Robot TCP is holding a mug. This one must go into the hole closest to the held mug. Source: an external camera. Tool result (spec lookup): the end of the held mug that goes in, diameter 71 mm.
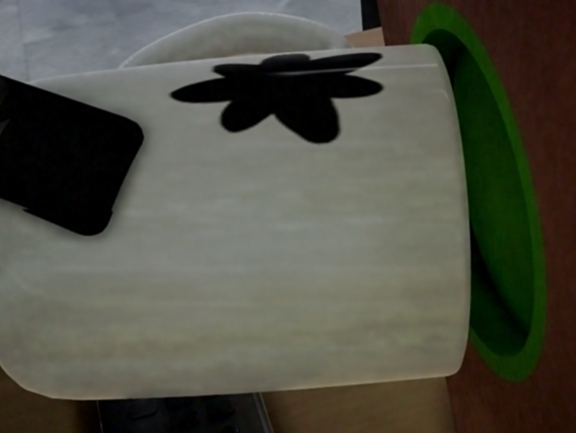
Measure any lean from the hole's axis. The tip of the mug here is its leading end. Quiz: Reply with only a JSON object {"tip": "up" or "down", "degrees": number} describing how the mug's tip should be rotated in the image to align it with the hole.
{"tip": "up", "degrees": 9}
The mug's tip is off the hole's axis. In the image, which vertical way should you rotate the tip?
Up
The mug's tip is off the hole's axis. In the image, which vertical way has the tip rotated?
Down
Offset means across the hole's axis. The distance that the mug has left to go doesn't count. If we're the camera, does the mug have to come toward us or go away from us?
away from us
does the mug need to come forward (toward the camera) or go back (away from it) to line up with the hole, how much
back, 2.8 mm
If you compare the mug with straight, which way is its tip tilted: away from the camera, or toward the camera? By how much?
Toward the camera, 6 degrees
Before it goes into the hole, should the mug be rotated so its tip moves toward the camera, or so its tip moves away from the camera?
It should be rotated so its tip moves away from the camera.
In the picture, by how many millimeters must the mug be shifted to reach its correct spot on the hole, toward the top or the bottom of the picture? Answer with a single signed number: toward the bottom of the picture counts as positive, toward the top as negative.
-1.8 mm
